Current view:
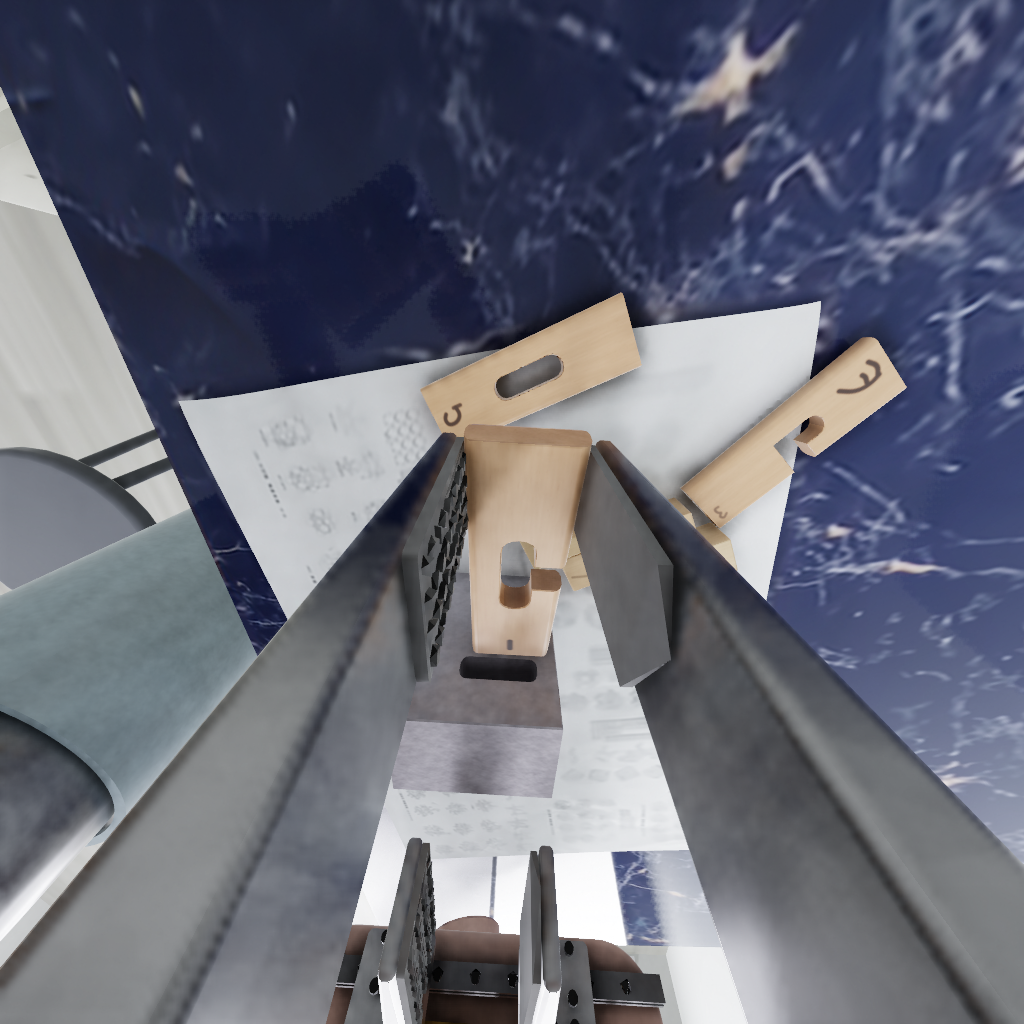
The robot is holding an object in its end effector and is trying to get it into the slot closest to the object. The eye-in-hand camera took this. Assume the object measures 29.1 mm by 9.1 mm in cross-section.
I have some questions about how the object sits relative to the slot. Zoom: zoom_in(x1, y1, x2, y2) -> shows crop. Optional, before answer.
zoom_in(250, 260, 690, 700)
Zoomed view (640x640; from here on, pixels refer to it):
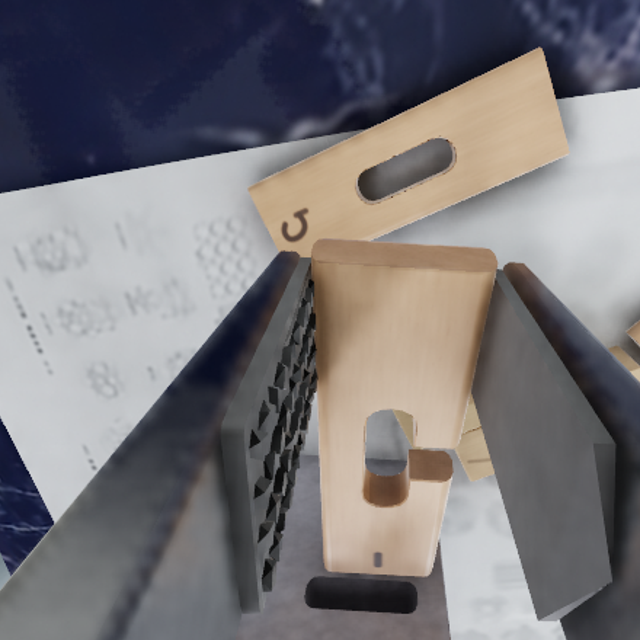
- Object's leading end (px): [378, 559]
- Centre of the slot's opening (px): [361, 594]
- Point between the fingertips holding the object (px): [397, 327]
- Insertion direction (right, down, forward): [-0.05, 0.91, 0.41]
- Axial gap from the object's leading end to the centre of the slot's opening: 11 mm
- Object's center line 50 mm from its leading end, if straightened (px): [389, 394]
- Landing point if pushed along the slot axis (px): [376, 589]
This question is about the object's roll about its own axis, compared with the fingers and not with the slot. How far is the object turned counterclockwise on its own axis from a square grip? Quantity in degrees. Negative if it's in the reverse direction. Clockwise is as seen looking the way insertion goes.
-1
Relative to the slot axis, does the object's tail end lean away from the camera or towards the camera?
Towards
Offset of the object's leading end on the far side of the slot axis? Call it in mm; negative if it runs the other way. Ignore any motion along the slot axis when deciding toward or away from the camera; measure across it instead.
2
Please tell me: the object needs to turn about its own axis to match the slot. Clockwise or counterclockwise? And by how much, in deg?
Clockwise, 1 deg
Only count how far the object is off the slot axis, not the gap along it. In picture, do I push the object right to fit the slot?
No
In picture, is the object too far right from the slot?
Yes
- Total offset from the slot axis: 4 mm
